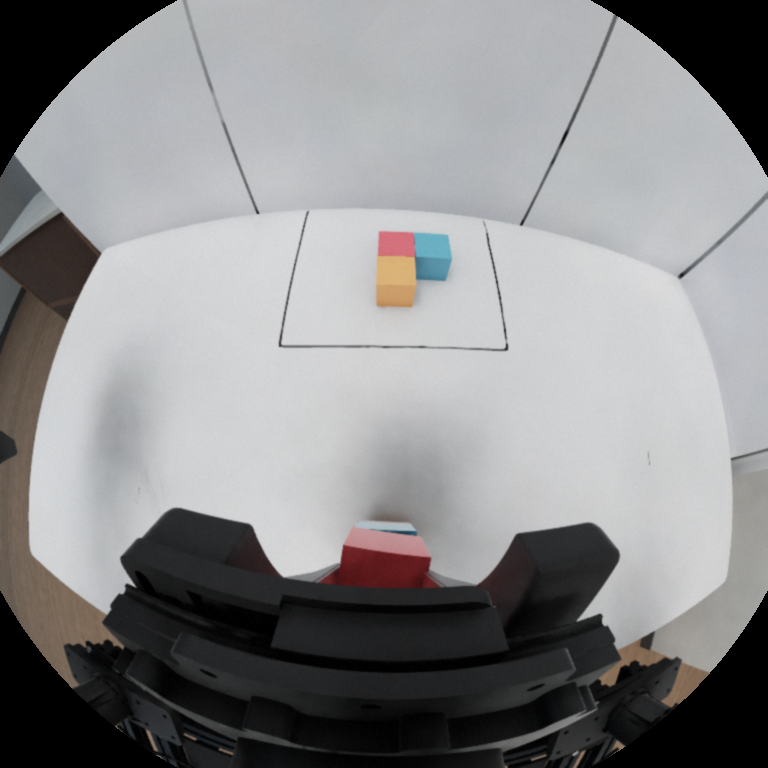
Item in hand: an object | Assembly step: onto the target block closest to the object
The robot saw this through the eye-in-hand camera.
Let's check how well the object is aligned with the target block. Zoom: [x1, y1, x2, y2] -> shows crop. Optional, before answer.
[310, 480, 440, 610]
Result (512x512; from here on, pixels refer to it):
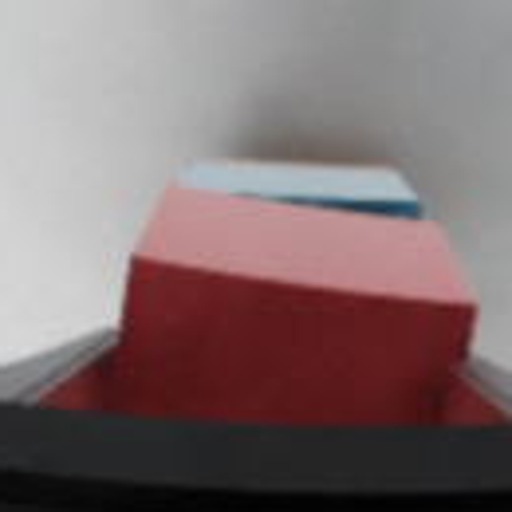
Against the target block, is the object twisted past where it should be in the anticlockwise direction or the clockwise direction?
clockwise
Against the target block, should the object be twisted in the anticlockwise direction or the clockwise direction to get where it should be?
anticlockwise
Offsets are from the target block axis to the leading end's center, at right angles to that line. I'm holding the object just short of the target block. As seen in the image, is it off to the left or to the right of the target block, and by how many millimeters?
To the left, 1.9 mm
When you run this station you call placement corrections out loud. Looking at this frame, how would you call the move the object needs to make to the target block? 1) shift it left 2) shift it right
2
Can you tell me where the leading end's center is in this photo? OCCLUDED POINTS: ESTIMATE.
(280, 328)
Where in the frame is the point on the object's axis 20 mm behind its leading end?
(278, 377)
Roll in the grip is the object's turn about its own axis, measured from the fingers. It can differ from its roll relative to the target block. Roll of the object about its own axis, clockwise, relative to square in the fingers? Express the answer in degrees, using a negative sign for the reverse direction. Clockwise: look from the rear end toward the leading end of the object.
7
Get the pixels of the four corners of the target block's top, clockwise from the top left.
(173, 187), (422, 200), (407, 426), (160, 415)
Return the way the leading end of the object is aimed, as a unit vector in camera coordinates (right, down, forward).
[0.00, 0.25, 0.97]
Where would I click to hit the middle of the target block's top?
(291, 312)
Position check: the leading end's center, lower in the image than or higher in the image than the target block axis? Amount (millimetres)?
2.1 mm higher
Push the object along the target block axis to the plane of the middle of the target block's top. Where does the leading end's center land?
(279, 300)
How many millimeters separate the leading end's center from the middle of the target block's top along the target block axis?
Unclear when looking along the axis: about 11 to 32 mm. A look from the side would settle it.
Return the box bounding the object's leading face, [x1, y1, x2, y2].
[127, 182, 437, 459]
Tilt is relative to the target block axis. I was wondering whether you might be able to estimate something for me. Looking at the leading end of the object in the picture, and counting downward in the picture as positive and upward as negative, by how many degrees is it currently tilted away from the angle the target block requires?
-5°
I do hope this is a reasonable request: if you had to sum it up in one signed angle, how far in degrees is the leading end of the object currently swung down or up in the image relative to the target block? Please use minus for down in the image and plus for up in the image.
+5°
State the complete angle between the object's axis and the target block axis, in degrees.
5
